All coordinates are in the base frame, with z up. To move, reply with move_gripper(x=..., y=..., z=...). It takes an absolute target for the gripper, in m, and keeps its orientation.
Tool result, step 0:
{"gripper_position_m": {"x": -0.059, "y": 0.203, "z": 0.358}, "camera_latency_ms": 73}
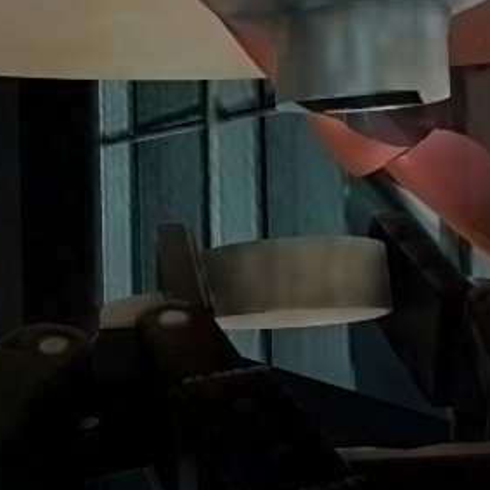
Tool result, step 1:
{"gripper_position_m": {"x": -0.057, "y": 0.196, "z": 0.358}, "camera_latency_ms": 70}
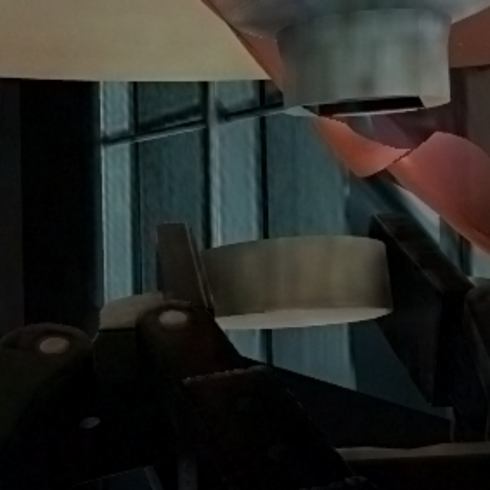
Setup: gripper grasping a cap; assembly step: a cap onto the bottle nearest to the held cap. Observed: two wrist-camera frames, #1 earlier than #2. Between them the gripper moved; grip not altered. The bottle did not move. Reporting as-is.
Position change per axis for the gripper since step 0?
{"x": 0.002, "y": -0.007, "z": 0.000}
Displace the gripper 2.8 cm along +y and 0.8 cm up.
move_gripper(x=-0.057, y=0.224, z=0.366)
